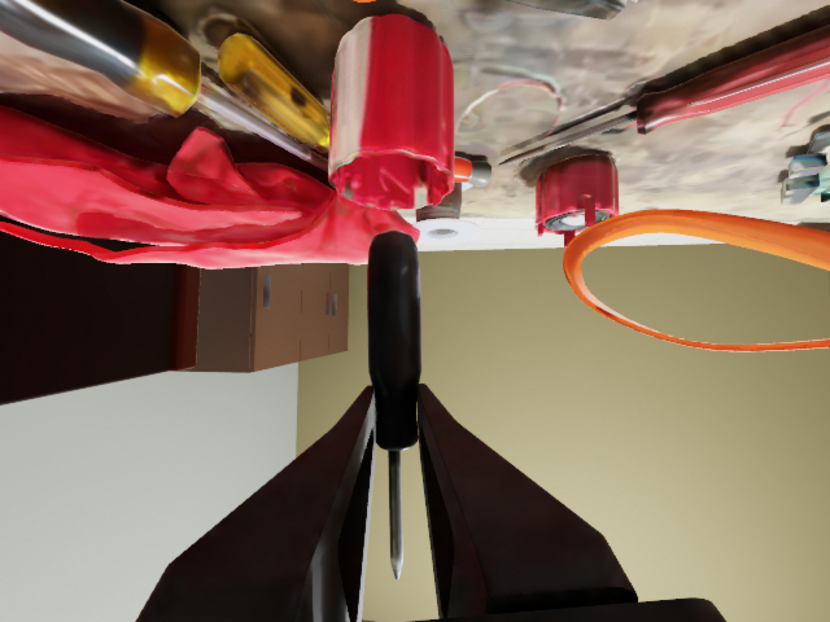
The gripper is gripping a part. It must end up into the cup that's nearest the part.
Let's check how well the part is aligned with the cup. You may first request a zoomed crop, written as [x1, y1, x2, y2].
[210, 50, 560, 400]
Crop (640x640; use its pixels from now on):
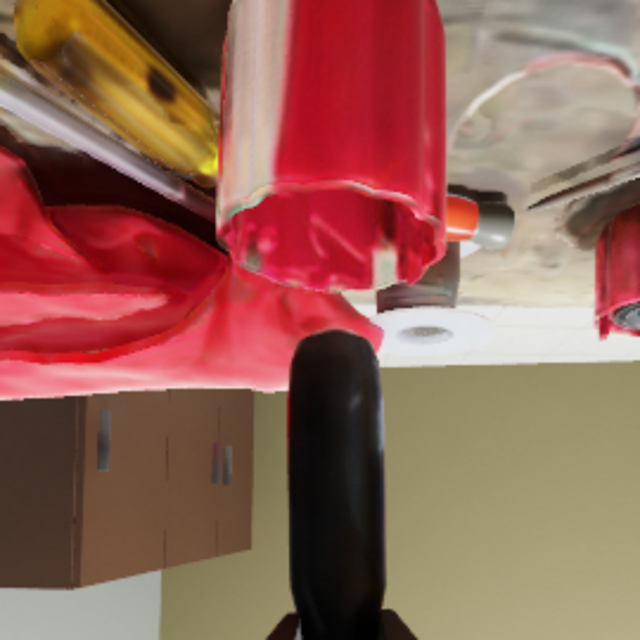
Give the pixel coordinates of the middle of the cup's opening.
[334, 248]
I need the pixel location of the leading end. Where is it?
[334, 334]
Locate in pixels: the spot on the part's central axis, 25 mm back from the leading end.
[336, 449]
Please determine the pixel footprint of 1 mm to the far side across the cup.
2.1
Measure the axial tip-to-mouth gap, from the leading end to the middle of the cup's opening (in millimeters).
20.3
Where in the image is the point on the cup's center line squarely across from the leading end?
[333, 338]
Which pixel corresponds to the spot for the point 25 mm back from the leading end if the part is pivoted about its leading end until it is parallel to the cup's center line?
[333, 449]
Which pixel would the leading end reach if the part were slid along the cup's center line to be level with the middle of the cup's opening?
[335, 243]
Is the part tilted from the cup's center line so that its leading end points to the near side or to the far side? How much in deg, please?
1° to the far side
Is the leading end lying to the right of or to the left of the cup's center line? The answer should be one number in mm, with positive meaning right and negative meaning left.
0.3
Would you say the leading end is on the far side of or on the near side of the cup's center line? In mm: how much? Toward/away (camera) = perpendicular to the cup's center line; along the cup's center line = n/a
2.3 mm to the near side
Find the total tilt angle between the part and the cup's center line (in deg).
2
